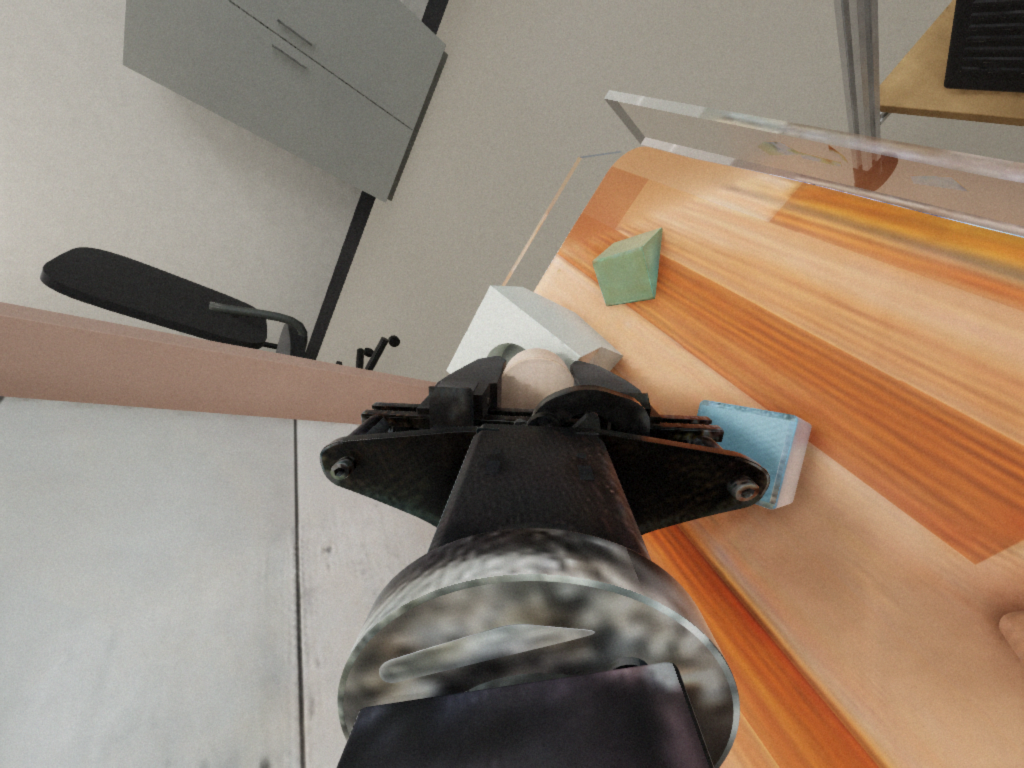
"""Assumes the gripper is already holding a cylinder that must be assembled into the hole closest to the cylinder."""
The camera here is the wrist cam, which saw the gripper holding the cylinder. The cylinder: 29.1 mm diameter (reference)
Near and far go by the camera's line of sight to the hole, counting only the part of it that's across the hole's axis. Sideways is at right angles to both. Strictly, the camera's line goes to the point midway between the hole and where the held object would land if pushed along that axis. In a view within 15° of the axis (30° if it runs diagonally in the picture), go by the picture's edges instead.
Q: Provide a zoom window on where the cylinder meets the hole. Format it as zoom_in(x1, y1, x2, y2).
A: zoom_in(420, 260, 660, 500)
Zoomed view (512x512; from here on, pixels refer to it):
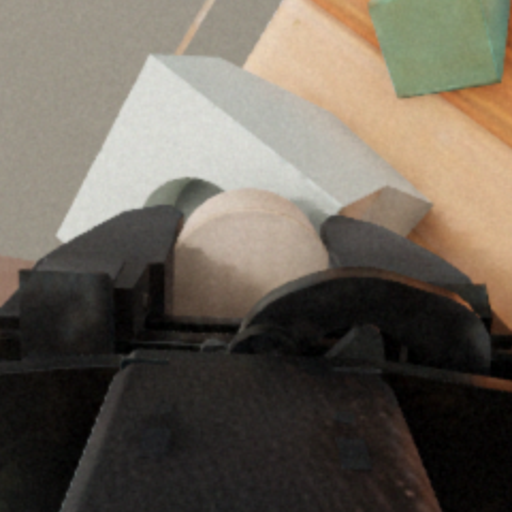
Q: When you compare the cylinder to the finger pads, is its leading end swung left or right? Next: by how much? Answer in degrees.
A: 0°
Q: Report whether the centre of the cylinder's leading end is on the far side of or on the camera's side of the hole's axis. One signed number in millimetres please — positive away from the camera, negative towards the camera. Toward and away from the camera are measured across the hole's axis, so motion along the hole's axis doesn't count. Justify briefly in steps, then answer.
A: Leading end at [247, 259], hole at [191, 243]
Gap along the axis ≈ 9.1 mm
Pushed straight in, it lands at [265, 250]
Its miss has a component of 64.3 px towards the camera
Scale that way ≈ 4.0 px/mm
Offset = 64.3 / 4.0 = 16.1 mm
Final answer: -16.1
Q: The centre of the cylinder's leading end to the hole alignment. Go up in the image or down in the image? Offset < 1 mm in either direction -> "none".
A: Up
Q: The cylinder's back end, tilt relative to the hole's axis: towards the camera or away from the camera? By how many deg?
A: Towards, 24°
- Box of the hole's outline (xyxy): [136, 177, 252, 307]
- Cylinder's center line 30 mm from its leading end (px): [248, 297]
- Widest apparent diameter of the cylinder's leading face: 145 px
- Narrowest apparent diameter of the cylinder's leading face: 140 px
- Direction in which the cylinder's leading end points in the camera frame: [0.06, -0.21, 0.98]
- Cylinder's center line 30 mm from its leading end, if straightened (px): [171, 298]
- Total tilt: 25°
